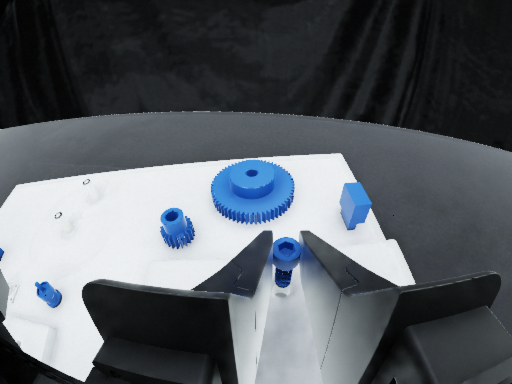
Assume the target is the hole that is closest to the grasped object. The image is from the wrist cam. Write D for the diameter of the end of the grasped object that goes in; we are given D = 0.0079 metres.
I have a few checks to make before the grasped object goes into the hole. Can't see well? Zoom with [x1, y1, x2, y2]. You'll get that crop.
[220, 220, 320, 320]
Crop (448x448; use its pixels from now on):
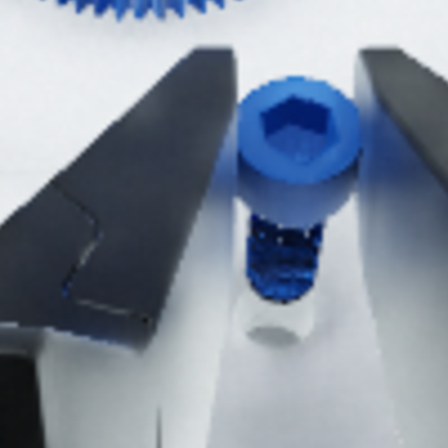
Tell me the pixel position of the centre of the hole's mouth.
[275, 311]
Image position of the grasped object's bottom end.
[280, 272]
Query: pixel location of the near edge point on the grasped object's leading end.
[276, 304]
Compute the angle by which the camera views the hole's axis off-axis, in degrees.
26
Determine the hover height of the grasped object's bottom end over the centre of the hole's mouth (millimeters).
5.7
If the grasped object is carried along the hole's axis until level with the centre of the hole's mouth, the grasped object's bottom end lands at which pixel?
[277, 295]
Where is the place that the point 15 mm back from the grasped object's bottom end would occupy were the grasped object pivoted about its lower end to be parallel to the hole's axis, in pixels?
[288, 203]
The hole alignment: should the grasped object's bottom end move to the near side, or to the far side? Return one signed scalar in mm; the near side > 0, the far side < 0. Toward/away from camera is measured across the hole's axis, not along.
2.1
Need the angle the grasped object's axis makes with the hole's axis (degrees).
1
